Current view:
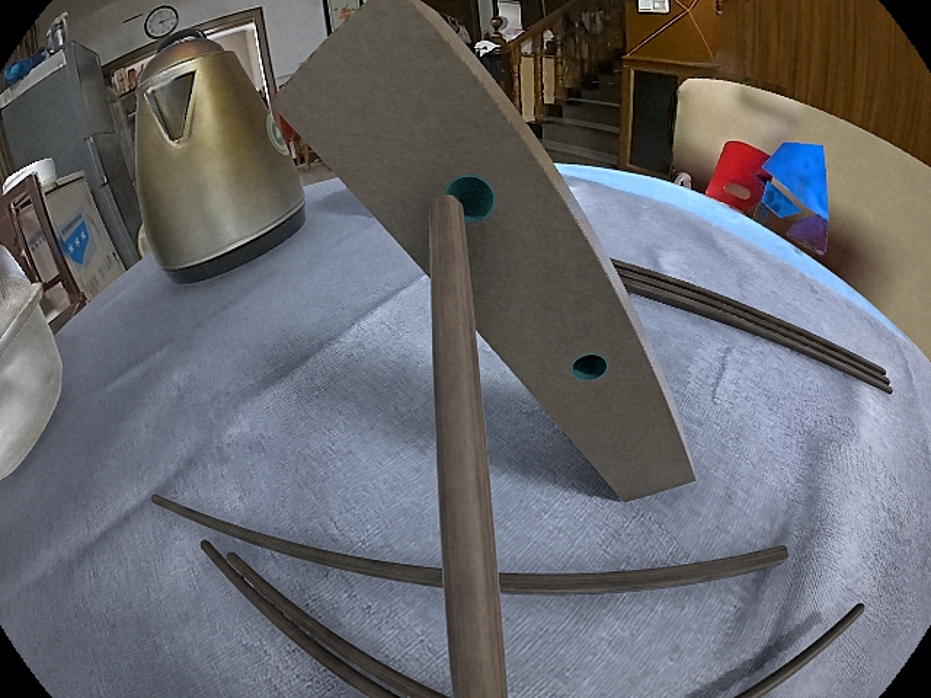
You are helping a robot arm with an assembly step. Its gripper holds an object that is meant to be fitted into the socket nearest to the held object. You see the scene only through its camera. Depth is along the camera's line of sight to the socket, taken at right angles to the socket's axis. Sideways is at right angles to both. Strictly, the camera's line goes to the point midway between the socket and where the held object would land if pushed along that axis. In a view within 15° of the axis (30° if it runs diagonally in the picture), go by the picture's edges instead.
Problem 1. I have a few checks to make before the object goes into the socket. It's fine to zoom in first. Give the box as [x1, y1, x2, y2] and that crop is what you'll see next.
[280, 60, 560, 340]
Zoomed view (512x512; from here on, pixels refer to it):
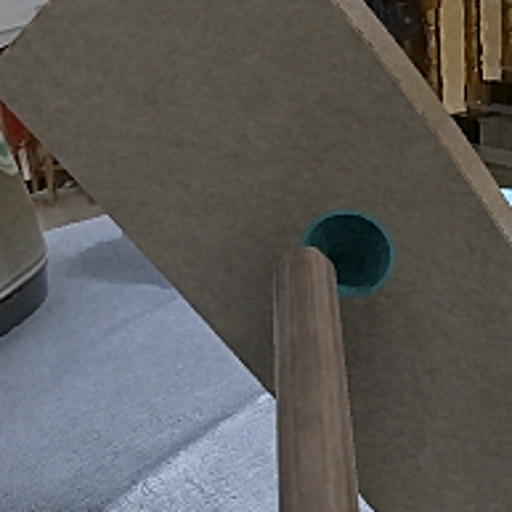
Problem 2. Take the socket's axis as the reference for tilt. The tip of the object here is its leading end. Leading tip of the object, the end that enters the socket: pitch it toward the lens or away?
Away
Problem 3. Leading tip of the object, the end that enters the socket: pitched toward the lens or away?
Toward the lens
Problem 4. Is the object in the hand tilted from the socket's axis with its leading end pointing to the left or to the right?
Left
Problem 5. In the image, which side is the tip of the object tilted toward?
Left
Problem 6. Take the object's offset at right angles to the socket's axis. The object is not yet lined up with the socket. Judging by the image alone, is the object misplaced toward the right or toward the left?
Toward the left
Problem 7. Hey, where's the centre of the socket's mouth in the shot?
(347, 254)
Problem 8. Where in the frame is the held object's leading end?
(304, 261)
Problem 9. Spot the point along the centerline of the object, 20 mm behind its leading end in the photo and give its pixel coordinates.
(317, 486)
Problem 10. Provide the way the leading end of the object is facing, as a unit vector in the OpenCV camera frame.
[-0.07, -0.90, 0.44]
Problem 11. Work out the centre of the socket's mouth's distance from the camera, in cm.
5.7 cm
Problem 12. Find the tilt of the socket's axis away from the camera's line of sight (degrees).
20.2 deg
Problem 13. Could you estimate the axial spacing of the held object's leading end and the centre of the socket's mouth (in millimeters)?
3.7 mm
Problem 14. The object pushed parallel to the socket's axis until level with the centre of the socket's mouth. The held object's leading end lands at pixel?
(311, 246)
